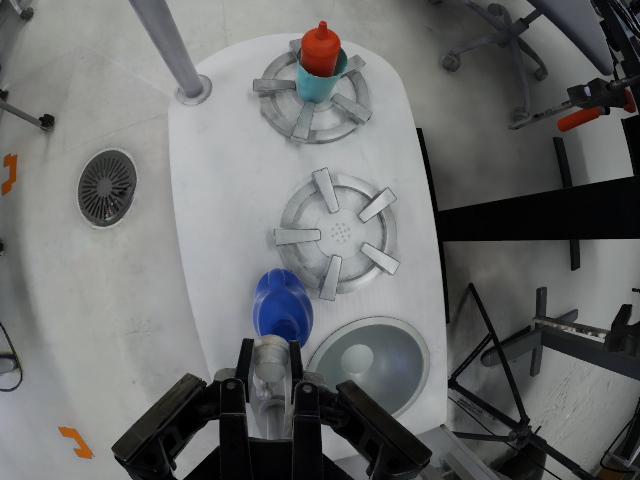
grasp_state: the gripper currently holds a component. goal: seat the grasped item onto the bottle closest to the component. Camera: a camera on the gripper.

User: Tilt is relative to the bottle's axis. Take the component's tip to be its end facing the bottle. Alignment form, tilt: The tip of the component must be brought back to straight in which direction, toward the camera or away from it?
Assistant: The tip must be brought back 17° away from the camera.
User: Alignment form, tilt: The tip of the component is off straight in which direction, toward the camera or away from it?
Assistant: The tip is off straight by 17° toward the camera.
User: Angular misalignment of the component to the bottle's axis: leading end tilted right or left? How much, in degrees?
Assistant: 2 degrees right
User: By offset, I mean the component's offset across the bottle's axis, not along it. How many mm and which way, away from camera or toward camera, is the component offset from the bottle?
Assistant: 4.6 mm away from the camera.
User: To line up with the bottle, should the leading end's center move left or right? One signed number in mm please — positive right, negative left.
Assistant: 9.8
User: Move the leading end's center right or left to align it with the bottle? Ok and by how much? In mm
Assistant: 9.8 mm right
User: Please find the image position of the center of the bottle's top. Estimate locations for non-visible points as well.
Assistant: (284, 334)
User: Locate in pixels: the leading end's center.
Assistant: (271, 348)
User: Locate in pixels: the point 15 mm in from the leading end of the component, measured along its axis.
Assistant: (270, 363)
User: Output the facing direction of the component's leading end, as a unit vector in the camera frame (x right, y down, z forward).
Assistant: [-0.11, -0.30, 0.95]
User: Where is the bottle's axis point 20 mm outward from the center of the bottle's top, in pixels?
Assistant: (286, 344)
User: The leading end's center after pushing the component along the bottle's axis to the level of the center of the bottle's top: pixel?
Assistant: (271, 341)
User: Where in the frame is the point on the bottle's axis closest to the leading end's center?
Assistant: (285, 341)
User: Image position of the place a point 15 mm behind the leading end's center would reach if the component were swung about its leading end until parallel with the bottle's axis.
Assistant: (271, 357)
